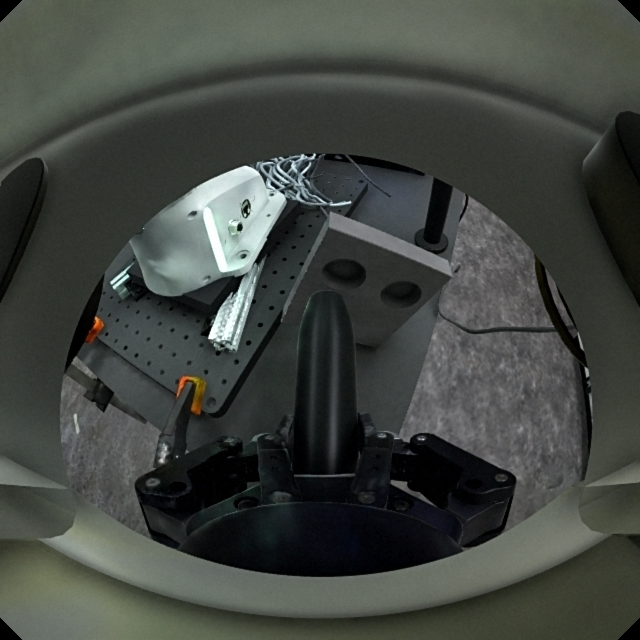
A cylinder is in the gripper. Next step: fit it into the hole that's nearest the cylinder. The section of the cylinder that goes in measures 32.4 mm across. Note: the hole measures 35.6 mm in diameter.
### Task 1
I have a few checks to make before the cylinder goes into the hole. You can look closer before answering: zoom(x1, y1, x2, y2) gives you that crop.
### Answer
zoom(150, 200, 440, 490)
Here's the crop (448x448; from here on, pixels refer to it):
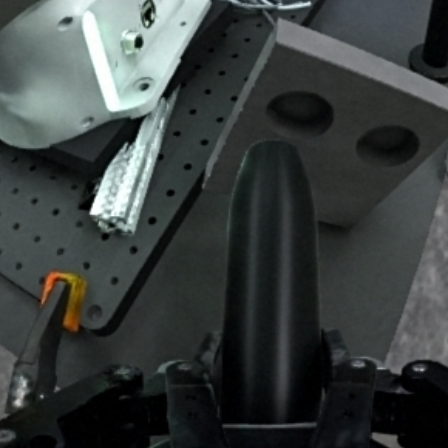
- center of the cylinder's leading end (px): (272, 152)
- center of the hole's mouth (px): (299, 116)
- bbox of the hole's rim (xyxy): [264, 90, 334, 139]
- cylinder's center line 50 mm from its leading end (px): (272, 251)
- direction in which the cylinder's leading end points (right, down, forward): [0.01, -0.87, 0.49]
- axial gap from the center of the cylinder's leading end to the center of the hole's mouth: 25.3 mm
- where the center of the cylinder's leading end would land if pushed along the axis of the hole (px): (275, 114)
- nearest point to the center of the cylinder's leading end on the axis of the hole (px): (297, 154)
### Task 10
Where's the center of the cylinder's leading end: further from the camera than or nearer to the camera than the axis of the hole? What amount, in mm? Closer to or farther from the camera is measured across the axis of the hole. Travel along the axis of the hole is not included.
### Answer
nearer, 0.5 mm
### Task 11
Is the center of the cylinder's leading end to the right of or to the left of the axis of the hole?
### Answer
left
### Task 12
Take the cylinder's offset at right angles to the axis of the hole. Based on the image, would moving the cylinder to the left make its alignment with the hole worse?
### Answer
Yes
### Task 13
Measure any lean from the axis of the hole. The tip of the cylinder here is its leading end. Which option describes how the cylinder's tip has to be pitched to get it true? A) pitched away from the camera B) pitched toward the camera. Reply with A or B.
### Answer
A
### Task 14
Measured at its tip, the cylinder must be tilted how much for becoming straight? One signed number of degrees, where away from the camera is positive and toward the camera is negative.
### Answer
+6°
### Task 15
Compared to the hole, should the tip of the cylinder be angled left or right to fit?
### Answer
Right.
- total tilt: 7 deg
